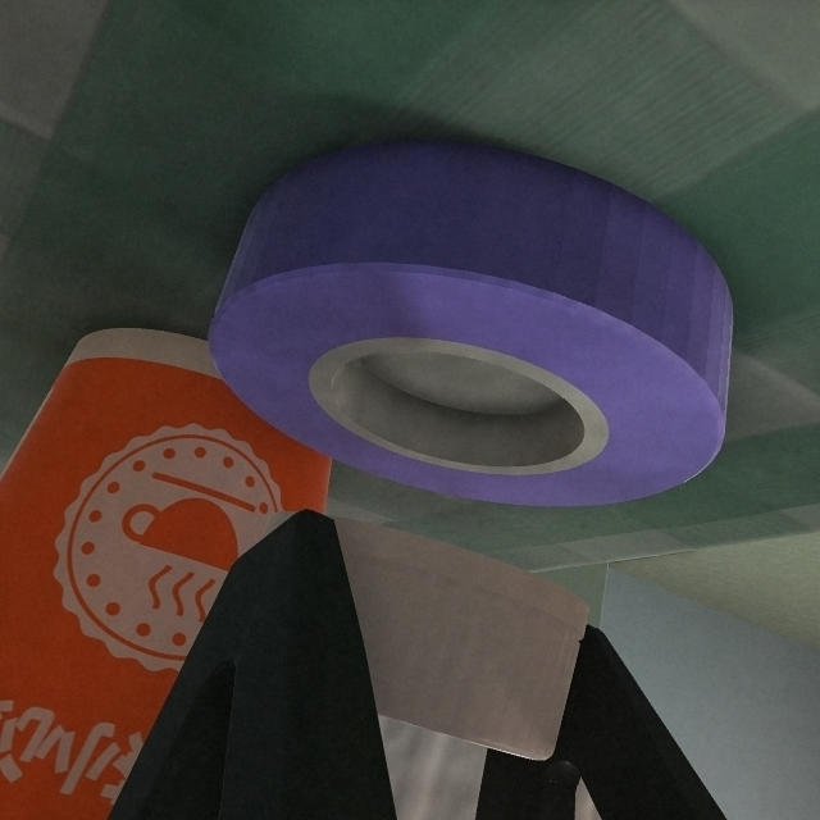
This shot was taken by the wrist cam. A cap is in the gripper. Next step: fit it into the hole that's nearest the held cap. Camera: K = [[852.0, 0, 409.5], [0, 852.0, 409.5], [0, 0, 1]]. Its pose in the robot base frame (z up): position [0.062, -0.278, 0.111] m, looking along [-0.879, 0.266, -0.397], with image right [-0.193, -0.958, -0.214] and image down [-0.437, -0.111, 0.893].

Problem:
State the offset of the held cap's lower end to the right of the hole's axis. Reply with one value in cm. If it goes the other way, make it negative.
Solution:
+0.04
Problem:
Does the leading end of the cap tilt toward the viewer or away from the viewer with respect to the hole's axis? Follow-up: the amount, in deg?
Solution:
Toward, 5°
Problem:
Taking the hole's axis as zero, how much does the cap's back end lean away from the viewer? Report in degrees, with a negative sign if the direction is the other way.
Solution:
+5
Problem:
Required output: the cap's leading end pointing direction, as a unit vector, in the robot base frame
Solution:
[0.07, -0.08, -0.99]
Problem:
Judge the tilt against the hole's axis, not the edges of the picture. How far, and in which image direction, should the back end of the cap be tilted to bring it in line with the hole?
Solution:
3° to the right
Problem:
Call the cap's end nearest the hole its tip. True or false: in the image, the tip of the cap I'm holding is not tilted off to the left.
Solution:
True
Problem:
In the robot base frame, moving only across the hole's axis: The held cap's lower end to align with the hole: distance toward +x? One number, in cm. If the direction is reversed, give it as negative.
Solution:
-2.02
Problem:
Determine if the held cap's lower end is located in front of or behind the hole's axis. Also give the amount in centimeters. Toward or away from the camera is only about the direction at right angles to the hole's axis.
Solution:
In front, 2.08 cm
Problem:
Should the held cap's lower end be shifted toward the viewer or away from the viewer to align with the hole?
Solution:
Away
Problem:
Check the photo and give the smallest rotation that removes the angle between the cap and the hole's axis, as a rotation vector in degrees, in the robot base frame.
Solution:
[5, 4, 0]
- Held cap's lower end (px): [425, 567]
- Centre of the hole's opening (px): [455, 415]
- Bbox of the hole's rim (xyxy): [330, 350, 584, 466]
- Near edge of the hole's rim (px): [467, 357]
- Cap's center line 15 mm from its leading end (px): [388, 699]
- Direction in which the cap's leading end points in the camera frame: [0.27, -0.91, 0.31]
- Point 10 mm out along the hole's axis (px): [442, 476]
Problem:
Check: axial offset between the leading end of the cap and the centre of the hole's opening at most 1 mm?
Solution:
No
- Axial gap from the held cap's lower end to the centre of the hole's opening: 2.87 cm
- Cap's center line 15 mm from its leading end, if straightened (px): [396, 700]
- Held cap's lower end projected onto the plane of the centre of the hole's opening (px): [471, 352]
